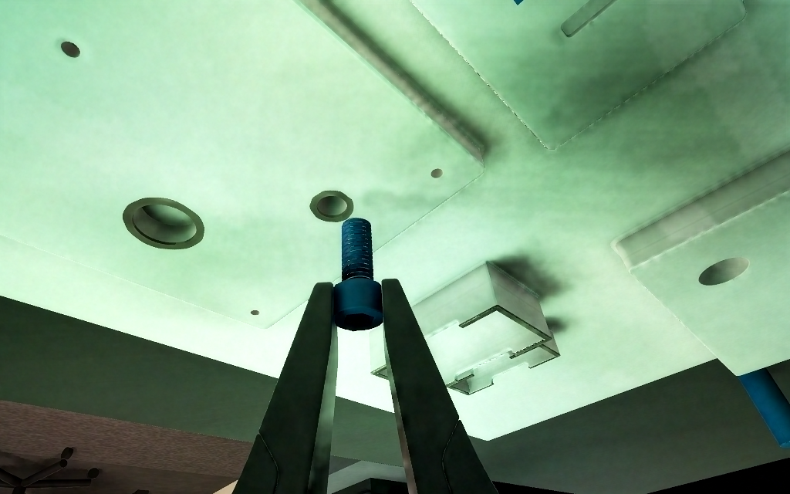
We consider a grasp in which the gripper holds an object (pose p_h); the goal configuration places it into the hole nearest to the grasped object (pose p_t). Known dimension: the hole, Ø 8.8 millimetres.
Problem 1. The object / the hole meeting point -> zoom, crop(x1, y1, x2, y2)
crop(230, 140, 430, 340)
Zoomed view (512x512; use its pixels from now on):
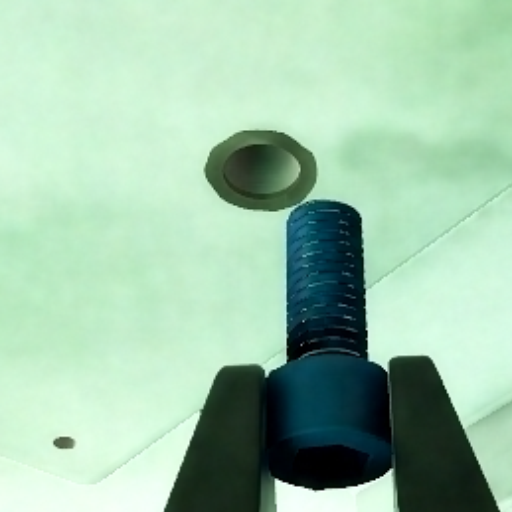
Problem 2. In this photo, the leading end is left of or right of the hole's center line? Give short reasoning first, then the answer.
Leading end at (324, 220), hole at (261, 172)
Gap along the axis ≈ 12.7 mm
Pushed straight in, it lands at (320, 137)
Its miss has a component of 59.6 px right
Scale that way ≈ 8.93 px/mm
Offset = 59.6 / 8.93 = 6.7 mm
Answer: Right
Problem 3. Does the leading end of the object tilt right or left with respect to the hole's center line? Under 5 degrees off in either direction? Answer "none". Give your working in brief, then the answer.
Leading end at (324, 220)
20 mm back along its center line: (328, 387)
If it were straight, that would be at (330, 376)
The difference has a component of 2.0 px left
At about 10.7 px/mm, that's 2.0 / 10.7 = 0.2 mm
Its tail end leans asin(0.2 / 20) = 1° that way, so its leading end points right
Answer: none
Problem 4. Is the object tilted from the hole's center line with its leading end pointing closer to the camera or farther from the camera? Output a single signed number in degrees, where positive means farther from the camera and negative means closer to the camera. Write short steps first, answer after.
If it were straight, the object would be seen about 47° from end-on
It's seen about 52° from end-on
Its tail end leans 52 - 47 = 5° farther from the camera, so its leading end points closer to the camera
Answer: -5
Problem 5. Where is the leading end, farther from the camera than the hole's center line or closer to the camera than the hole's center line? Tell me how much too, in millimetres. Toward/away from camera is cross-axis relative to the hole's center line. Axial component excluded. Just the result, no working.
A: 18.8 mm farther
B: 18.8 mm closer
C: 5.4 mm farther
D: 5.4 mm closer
D
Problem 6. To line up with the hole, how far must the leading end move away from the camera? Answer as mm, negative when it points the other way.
5.4
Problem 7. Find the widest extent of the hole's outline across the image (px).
78 px
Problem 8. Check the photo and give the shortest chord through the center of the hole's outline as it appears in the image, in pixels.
55 px
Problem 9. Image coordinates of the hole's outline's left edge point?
(222, 172)
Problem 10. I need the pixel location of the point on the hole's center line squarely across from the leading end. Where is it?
(261, 255)
